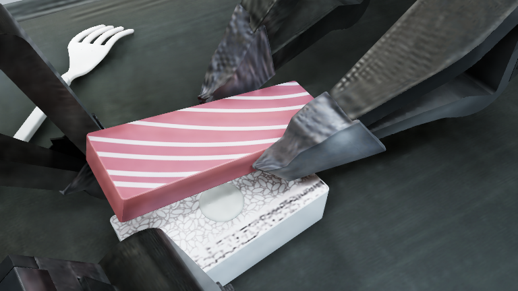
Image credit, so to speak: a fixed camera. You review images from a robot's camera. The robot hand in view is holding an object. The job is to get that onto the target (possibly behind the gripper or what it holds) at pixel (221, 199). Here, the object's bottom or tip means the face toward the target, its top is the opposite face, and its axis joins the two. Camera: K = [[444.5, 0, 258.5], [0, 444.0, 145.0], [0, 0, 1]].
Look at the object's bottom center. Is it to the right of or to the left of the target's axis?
Right
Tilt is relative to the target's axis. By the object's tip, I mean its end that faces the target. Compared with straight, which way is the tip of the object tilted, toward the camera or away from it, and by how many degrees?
Toward the camera, 5.2°
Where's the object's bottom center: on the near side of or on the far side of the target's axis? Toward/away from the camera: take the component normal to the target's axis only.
Far side
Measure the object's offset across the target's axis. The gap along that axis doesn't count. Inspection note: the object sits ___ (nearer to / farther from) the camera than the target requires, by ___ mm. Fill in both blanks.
Farther from, 4.4 mm
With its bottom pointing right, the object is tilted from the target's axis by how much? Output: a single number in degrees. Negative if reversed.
-13.1
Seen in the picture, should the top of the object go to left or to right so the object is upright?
left
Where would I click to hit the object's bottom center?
(219, 149)
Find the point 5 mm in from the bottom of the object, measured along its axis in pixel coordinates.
(221, 138)
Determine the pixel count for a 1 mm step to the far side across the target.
2.4
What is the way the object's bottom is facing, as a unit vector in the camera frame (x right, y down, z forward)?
[-0.22, 0.70, 0.68]
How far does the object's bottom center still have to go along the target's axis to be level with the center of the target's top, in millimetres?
22.0 mm
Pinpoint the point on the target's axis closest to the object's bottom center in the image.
(217, 161)
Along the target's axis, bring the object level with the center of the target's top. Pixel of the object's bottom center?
(223, 188)
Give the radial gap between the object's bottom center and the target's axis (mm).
4.5 mm
